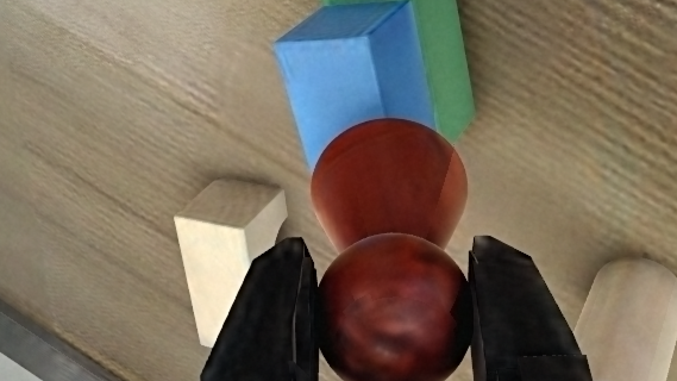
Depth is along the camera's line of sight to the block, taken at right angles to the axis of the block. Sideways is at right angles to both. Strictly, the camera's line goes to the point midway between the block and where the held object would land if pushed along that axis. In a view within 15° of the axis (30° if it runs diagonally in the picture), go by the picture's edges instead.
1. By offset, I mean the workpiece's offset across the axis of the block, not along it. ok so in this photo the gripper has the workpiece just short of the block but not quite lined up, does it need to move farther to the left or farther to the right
farther to the left
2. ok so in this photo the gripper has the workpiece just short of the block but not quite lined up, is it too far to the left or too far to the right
too far to the right
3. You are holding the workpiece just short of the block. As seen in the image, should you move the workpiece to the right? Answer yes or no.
No
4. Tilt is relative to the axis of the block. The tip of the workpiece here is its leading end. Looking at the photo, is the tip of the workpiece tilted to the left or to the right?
To the left.
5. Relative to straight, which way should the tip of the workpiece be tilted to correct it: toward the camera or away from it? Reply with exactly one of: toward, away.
toward
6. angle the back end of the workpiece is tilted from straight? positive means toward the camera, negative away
+20°
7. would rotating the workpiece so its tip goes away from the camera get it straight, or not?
no
